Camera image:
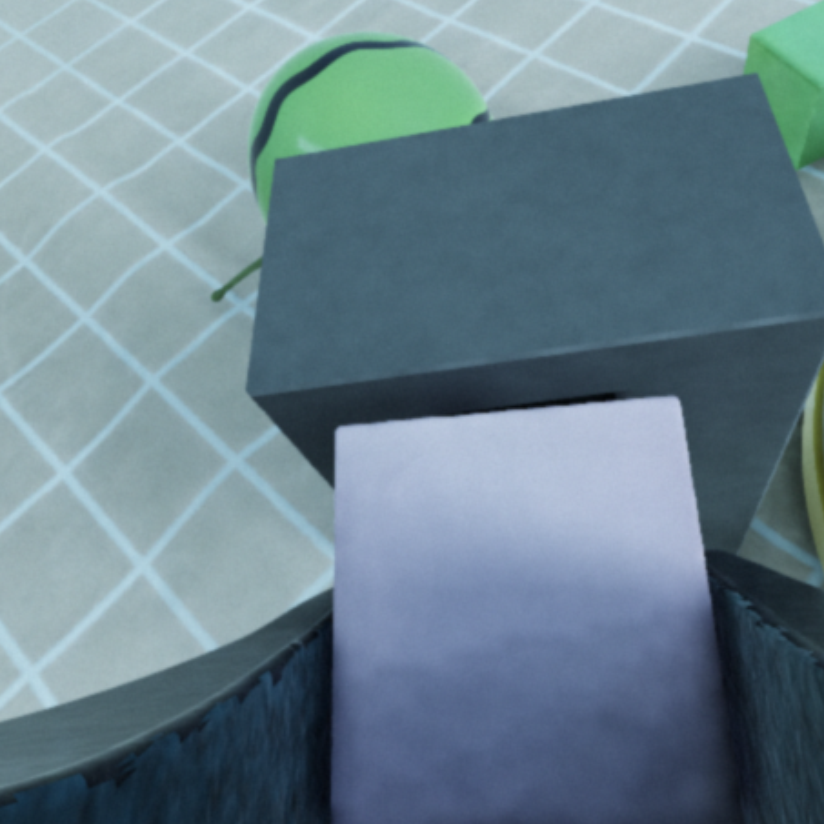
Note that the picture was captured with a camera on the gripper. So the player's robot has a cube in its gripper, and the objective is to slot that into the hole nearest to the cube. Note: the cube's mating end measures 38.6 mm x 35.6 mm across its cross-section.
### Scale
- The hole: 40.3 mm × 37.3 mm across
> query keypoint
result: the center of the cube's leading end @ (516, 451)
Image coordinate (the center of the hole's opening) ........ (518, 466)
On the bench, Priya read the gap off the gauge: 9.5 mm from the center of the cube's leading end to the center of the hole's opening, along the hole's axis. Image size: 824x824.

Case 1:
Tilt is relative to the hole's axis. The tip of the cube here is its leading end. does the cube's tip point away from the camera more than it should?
no
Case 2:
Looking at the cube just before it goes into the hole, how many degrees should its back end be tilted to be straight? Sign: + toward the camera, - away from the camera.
+10.2°
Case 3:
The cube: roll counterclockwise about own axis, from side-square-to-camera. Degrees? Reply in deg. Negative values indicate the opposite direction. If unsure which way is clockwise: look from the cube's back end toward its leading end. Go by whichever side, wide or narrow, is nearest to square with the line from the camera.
3.5
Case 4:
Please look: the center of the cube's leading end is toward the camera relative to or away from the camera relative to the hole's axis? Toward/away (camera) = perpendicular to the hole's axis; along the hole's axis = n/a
Toward
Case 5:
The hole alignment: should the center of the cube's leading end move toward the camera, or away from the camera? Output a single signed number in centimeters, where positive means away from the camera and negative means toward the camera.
2.50
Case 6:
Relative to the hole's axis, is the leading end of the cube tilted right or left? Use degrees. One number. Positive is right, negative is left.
1.0
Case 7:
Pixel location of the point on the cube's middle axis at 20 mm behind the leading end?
(528, 616)
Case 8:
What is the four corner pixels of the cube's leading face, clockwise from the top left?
(332, 417), (679, 386), (646, 475), (411, 494)
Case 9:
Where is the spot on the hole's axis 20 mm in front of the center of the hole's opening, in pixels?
(529, 588)
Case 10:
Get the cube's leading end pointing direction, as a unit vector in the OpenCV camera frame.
[-0.05, -0.94, 0.34]
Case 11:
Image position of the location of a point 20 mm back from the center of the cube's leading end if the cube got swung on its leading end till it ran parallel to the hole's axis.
(531, 611)
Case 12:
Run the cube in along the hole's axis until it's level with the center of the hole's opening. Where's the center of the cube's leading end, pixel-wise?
(511, 387)
